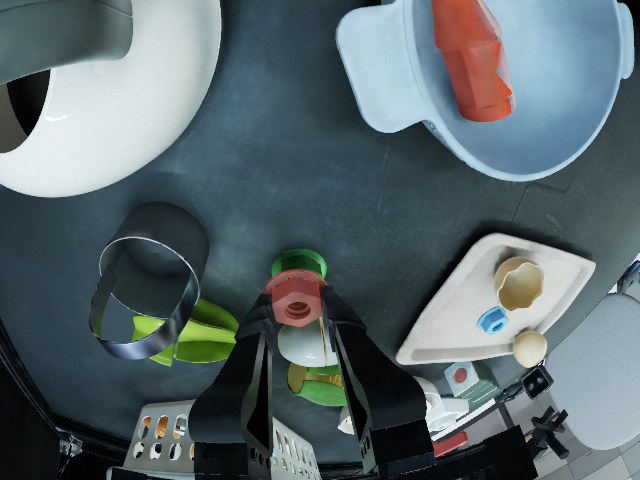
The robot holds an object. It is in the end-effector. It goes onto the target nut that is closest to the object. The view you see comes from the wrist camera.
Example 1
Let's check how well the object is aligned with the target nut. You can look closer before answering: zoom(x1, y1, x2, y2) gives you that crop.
zoom(250, 220, 350, 320)
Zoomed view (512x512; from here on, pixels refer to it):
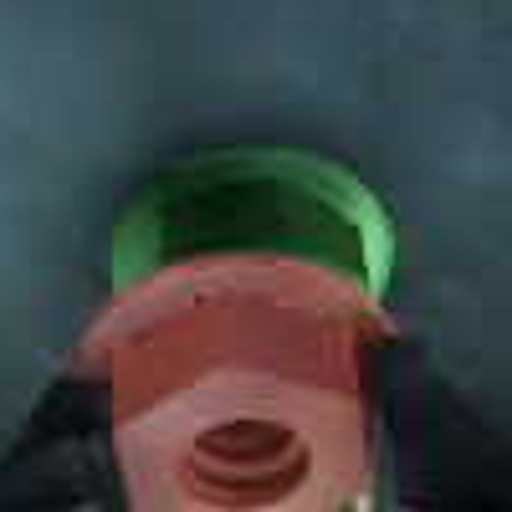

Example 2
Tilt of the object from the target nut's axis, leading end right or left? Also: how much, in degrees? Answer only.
0°

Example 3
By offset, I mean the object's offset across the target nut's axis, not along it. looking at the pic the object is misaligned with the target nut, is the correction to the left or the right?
to the right

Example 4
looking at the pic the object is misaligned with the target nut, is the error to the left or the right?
to the left

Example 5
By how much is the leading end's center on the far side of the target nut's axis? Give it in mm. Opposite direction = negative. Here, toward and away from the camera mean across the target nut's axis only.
-7.4

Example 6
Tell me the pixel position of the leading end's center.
(235, 371)

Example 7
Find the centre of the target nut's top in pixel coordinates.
(260, 327)

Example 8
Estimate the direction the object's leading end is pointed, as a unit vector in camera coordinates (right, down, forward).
[-0.13, -0.57, 0.81]

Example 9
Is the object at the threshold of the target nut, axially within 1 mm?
no

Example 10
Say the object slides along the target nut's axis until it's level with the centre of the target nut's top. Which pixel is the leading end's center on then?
(225, 282)
